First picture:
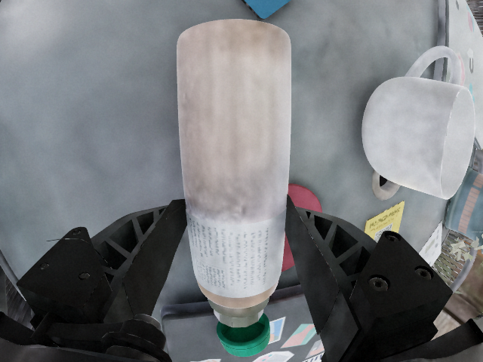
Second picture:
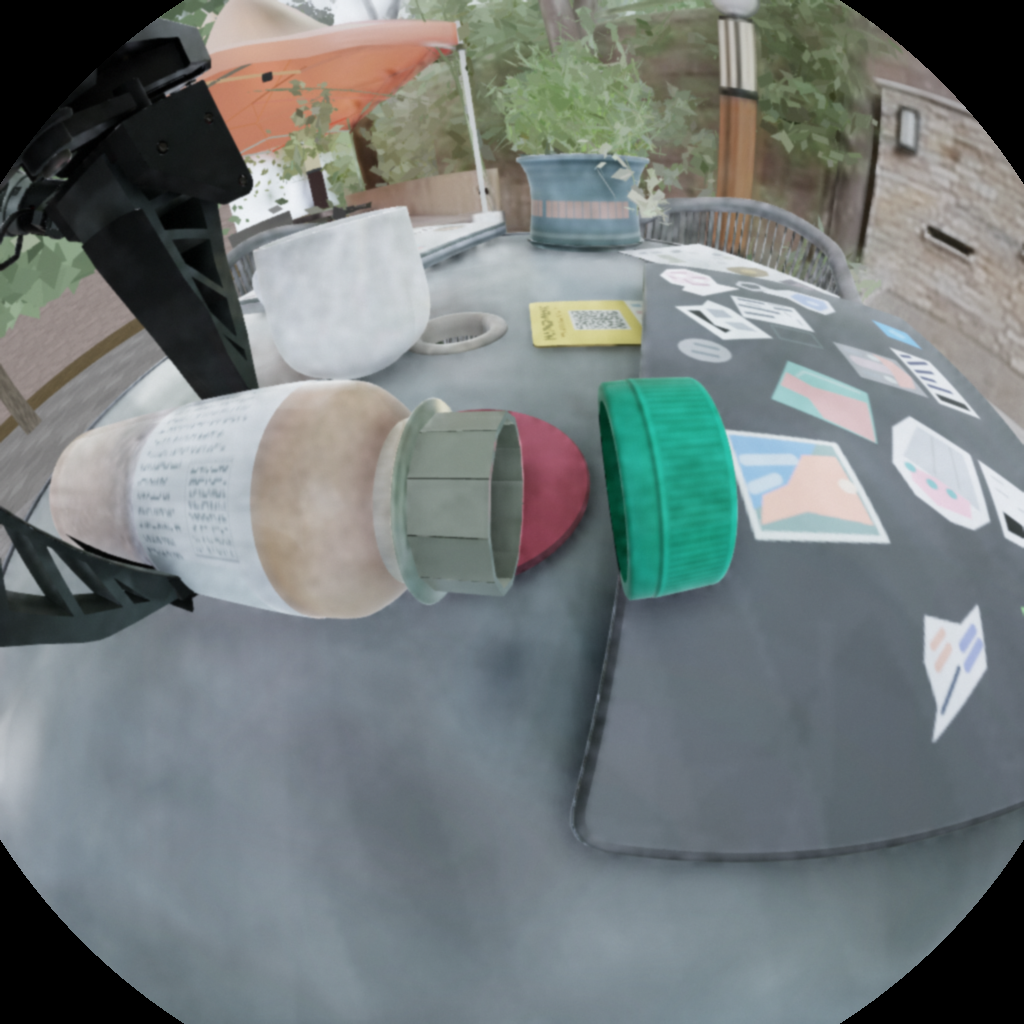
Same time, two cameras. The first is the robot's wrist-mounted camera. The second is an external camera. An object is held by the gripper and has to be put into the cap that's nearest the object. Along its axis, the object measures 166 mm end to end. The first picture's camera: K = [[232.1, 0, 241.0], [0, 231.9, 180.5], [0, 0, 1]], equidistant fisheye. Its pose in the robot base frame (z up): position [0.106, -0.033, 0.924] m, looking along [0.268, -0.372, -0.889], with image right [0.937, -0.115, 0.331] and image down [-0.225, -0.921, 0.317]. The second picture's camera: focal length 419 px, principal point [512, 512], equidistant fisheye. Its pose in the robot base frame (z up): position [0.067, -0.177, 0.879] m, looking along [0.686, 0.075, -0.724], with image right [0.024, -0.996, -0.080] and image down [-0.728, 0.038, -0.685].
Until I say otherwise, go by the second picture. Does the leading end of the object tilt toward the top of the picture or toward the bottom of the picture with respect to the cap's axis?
Down

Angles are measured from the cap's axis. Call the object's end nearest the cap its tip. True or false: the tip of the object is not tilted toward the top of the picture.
True
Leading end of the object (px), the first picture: [238, 308]
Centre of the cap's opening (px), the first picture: [242, 325]
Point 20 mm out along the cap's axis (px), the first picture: [238, 308]
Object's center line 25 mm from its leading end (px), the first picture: [237, 284]
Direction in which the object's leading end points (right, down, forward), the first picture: [0.01, 0.95, 0.31]
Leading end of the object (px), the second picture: [509, 503]
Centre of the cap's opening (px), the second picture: [613, 491]
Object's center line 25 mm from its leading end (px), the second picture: [391, 500]
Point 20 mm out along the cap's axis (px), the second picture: [508, 505]
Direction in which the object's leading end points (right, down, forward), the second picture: [0.98, 0.03, -0.18]
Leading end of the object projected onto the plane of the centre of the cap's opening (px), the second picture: [613, 489]
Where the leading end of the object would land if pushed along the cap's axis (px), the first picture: [242, 325]
